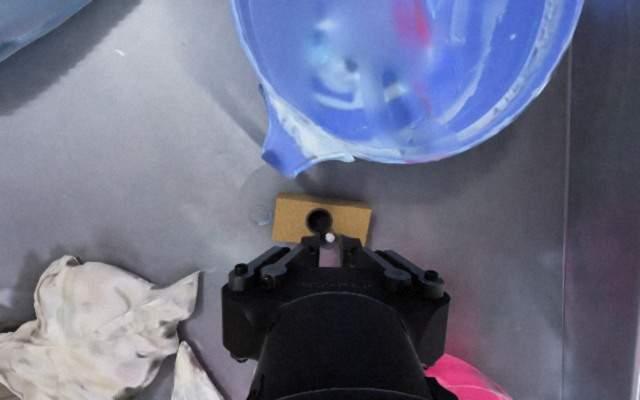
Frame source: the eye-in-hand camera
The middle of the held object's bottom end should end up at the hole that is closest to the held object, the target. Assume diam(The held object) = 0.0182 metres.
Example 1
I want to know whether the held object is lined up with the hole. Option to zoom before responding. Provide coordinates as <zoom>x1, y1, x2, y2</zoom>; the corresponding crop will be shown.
<zoom>280, 180, 380, 280</zoom>
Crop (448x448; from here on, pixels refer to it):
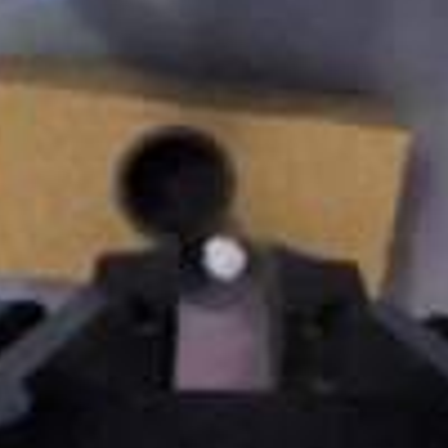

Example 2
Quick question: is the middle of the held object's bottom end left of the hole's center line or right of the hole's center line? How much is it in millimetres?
right, 3.4 mm

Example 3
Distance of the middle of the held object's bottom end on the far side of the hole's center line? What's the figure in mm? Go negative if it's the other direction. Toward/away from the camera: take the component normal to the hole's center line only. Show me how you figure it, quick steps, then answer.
Leading end at (218, 262), hole at (175, 185)
Gap along the axis ≈ 12.3 mm
Pushed straight in, it lands at (211, 241)
Its miss has a component of 63.4 px away from the camera
Scale that way ≈ 4.94 px/mm
Offset = 63.4 / 4.94 = 12.8 mm
Answer: 12.8

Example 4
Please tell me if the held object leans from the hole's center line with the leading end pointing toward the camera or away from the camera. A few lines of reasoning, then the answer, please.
Leading end at (218, 262)
30 mm back along its center line: (225, 256)
If it were straight, that would be at (239, 325)
The difference has a component of 64.5 px toward the camera
At about 5.8 px/mm, that's 64.5 / 5.8 = 11.1 mm
Its tail end leans asin(11.1 / 30) = 22° that way, so its leading end points away from the camera
Answer: away

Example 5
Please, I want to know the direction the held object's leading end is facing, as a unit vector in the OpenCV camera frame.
[-0.01, 0.16, 0.99]

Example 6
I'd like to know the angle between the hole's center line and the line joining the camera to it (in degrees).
17 degrees

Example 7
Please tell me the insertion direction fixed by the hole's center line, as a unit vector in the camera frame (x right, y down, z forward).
[-0.08, -0.21, 0.97]

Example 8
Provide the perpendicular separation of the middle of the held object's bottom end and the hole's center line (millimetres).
13.3 mm
